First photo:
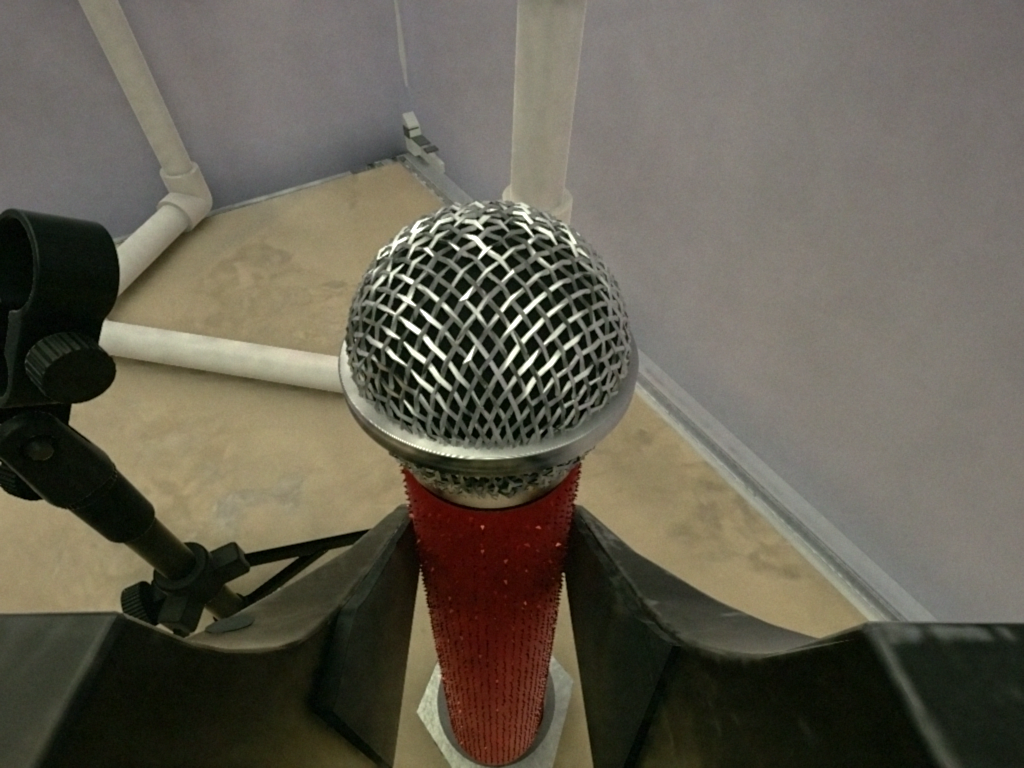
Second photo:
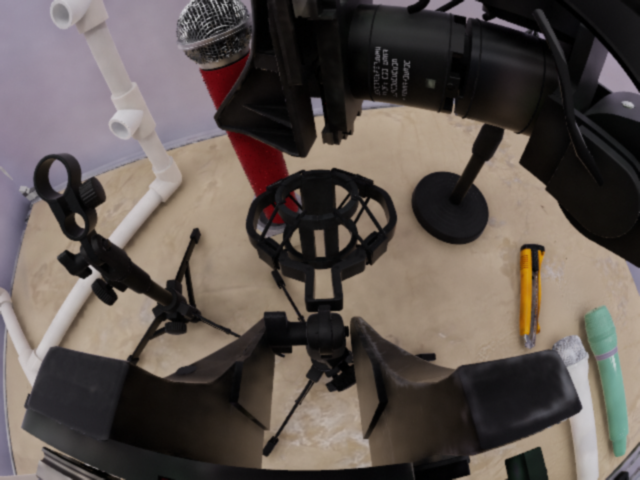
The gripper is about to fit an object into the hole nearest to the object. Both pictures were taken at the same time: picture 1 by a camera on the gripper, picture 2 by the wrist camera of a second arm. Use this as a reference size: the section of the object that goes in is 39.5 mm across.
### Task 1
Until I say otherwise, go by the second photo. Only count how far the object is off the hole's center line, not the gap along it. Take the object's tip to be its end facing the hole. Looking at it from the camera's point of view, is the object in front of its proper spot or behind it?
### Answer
front

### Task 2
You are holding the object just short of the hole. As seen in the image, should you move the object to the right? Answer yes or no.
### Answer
No

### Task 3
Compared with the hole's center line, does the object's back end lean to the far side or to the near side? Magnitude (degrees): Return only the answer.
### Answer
far side, 4 deg

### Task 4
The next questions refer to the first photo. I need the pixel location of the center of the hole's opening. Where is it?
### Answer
(496, 696)

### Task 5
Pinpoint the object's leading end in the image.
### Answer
(495, 714)

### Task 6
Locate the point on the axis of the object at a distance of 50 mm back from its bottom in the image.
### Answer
(495, 672)

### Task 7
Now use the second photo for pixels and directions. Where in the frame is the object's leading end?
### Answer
(281, 209)

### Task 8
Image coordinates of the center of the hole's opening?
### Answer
(276, 209)

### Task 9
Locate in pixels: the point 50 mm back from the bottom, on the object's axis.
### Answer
(270, 180)

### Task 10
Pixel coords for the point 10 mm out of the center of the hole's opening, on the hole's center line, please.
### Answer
(274, 204)

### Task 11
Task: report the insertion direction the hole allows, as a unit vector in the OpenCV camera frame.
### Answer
[0.02, 0.46, 0.89]

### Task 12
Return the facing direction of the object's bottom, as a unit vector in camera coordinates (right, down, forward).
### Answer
[0.12, 0.50, 0.86]

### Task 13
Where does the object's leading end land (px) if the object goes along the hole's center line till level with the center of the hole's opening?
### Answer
(282, 211)

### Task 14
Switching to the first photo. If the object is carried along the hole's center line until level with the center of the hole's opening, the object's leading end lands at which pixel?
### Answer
(495, 715)

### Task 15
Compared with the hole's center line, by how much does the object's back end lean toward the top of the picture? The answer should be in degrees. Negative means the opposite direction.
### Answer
6

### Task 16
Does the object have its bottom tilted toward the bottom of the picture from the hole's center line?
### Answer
yes
